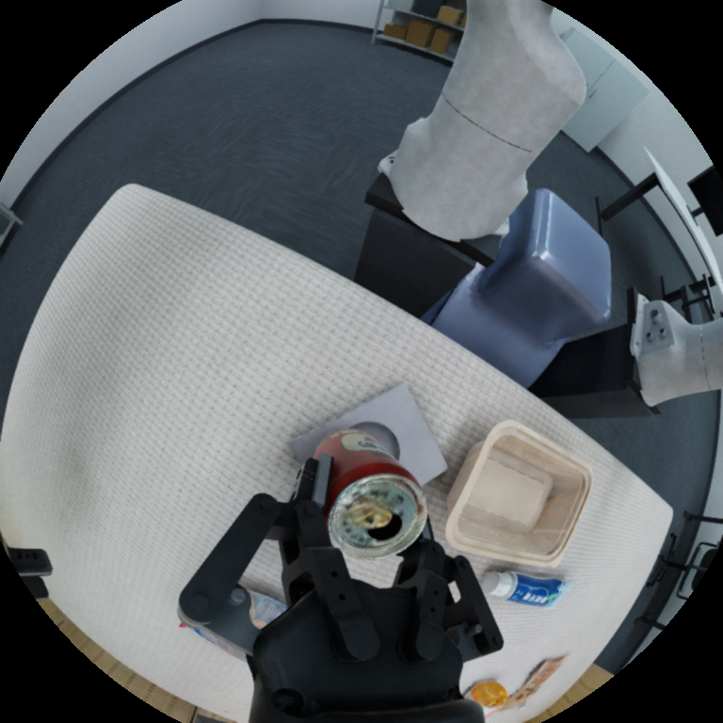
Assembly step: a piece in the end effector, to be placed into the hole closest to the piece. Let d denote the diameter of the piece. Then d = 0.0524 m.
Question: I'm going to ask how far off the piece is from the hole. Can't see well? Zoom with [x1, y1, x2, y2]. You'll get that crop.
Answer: [260, 360, 430, 530]
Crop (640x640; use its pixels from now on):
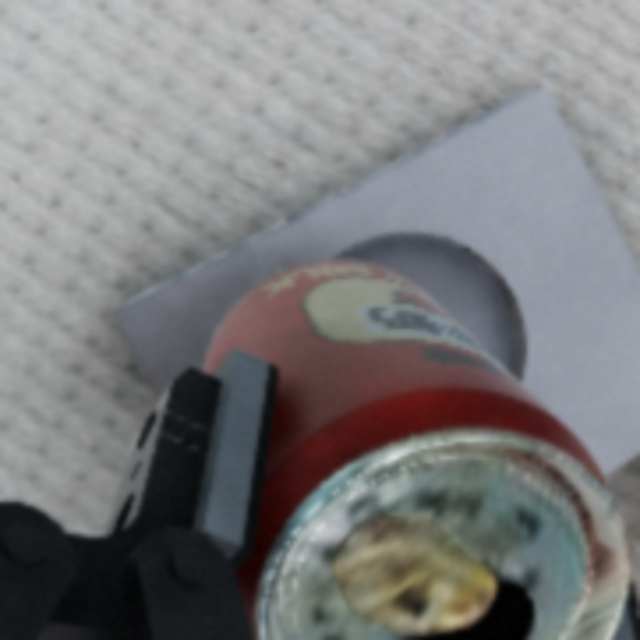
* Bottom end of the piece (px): [332, 383]
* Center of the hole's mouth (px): [407, 353]
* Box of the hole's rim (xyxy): [284, 232, 526, 469]
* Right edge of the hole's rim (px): [526, 348]
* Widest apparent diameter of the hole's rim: 244 px
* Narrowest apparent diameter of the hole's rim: 234 px
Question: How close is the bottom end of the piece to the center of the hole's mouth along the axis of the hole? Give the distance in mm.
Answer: Hard to tell when looking along the axis: about 12 to 38 mm. A side view would help.
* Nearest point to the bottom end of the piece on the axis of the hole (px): [434, 379]
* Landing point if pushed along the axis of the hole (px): [319, 355]
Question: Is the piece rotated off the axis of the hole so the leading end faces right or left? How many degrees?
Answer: 4 degrees left
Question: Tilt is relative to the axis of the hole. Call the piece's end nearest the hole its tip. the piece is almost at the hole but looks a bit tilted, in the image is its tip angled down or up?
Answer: its tip is angled up.
